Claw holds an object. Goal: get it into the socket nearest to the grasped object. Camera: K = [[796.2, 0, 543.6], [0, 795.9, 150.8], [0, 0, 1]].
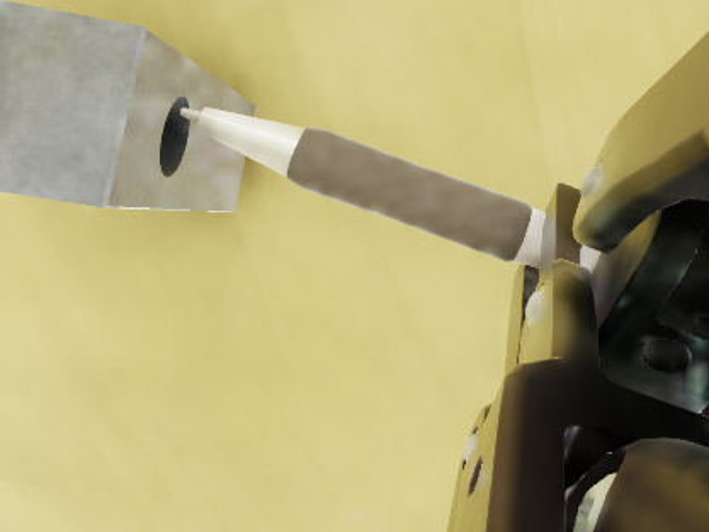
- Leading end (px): (181, 111)
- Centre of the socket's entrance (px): (175, 136)
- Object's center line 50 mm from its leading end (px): (482, 219)
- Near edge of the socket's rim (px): (161, 135)
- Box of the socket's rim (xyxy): [159, 95, 190, 177]
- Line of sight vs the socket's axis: 73 degrees
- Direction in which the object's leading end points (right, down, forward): [-0.93, -0.35, -0.13]
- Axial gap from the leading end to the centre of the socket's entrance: 2.3 mm
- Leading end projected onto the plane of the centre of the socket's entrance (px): (166, 108)
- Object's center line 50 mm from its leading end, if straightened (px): (496, 166)
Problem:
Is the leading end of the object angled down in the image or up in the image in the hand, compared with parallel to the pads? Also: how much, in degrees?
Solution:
0 degrees
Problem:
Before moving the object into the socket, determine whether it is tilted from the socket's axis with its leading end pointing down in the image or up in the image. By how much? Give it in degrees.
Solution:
Up, 10 degrees
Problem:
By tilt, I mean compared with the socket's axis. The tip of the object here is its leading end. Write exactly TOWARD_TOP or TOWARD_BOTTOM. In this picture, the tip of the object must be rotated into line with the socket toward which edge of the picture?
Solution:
TOWARD_BOTTOM
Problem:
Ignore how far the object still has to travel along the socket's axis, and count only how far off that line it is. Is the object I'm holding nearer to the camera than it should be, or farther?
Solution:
It's nearer than it should be.
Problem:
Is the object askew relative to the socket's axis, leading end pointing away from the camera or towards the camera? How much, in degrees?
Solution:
0 degrees
